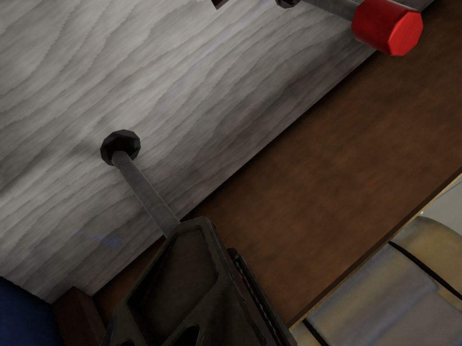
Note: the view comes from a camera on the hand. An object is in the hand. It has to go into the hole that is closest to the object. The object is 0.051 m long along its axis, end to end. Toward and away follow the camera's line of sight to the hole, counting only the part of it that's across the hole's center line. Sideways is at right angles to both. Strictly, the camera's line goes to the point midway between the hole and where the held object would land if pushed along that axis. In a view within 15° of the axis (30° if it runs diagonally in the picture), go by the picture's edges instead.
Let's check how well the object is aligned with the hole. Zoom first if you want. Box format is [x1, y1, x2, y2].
[50, 80, 180, 210]
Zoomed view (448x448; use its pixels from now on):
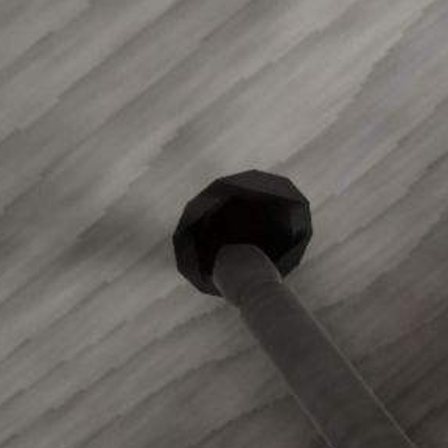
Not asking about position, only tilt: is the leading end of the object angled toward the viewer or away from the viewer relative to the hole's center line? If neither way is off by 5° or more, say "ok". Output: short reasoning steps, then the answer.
If it were straight, the object would be seen about 35° from end-on
It's seen about 34° from end-on
Its tail end leans 35 - 34 = 1° toward the viewer, so its leading end points away from the viewer
Final answer: ok
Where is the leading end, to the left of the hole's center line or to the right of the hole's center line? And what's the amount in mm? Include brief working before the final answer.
Leading end at [227, 253], hole at [244, 235]
Gap along the axis ≈ 1.0 mm
Pushed straight in, it lands at [223, 246]
Its miss has a component of 23.4 px to the left
Scale that way ≈ 14.4 px/mm
Offset = 23.4 / 14.4 = 1.6 mm
Final answer: Left, 1.6 mm
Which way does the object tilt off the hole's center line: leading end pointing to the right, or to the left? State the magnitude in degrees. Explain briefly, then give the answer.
Leading end at [227, 253]
20 mm back along its center line: [339, 402]
If it were straight, that would be at [335, 405]
The difference has a component of 5.1 px to the right
At about 16.45 px/mm, that's 5.1 / 16.45 = 0.3 mm
Its tail end leans asin(0.3 / 20) = 1° that way, so its leading end points to the left
Final answer: Left, 1°
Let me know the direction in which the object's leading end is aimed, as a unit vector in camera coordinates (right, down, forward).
[-0.50, -0.49, 0.71]
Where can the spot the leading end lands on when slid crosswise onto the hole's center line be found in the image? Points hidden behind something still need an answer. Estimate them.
[249, 242]
